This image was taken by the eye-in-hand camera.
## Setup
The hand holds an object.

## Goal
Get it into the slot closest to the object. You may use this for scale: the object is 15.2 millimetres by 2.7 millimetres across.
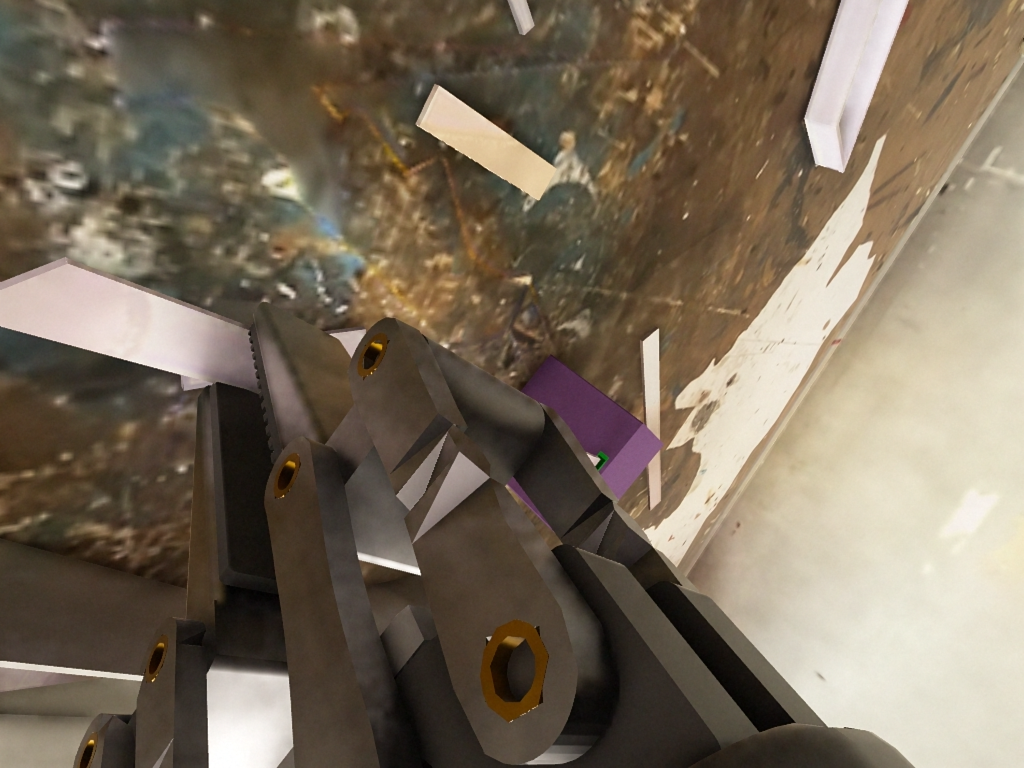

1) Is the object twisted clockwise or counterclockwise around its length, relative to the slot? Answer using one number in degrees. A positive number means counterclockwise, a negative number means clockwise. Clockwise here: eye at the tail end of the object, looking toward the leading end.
-1
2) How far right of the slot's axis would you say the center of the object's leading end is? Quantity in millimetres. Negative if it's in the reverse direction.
-0.4
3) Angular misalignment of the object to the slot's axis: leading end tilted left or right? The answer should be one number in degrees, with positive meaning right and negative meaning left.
4
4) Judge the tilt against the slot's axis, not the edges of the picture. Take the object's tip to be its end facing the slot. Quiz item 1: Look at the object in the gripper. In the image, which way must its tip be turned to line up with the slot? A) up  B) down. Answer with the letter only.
B
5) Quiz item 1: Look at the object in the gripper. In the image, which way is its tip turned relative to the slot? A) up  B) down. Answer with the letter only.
A
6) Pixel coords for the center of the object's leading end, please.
(589, 469)
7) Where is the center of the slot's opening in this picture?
(591, 470)
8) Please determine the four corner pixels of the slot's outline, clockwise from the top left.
(599, 454), (605, 460), (584, 486), (578, 480)
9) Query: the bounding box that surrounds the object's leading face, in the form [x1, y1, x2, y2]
[579, 455, 600, 482]
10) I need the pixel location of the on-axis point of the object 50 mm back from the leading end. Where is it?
(544, 454)
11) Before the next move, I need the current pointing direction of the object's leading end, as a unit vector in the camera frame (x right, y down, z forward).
[0.52, 0.25, 0.82]
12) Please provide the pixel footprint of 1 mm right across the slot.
1.8
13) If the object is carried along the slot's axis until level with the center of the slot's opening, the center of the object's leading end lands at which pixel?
(591, 469)
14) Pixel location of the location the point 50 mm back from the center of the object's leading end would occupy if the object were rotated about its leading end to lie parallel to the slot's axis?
(550, 444)
